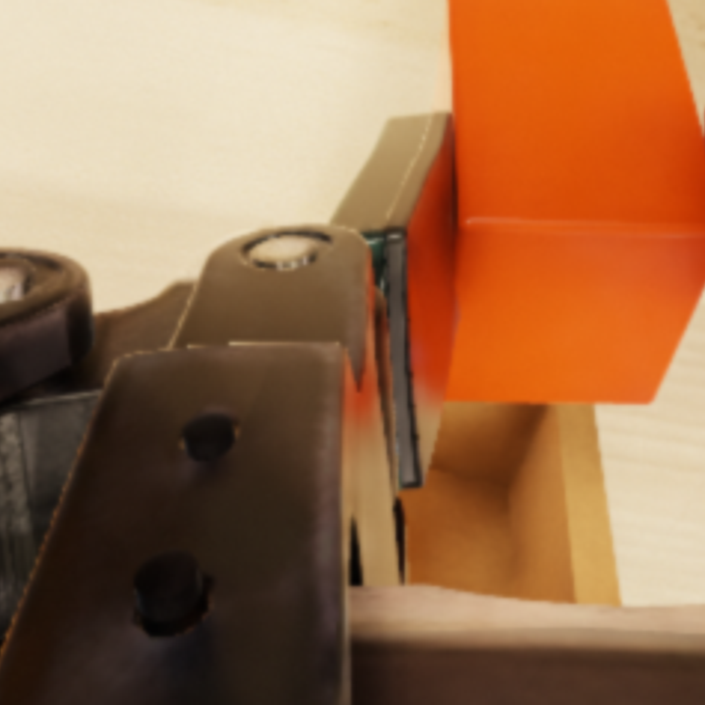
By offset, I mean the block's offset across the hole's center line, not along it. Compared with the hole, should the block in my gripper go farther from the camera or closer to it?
It should go closer to the camera.
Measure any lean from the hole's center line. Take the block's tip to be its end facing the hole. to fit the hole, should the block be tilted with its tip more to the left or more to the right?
left
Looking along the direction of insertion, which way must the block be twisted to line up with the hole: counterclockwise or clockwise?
clockwise
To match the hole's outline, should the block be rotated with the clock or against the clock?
with
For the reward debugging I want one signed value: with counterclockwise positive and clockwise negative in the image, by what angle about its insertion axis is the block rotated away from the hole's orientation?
6°
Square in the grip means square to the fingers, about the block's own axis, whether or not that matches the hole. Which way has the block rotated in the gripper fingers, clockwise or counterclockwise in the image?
Counterclockwise
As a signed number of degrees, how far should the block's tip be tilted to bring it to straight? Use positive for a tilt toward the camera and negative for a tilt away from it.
+20°
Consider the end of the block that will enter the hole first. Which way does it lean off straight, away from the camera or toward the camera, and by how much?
Away from the camera, 20°
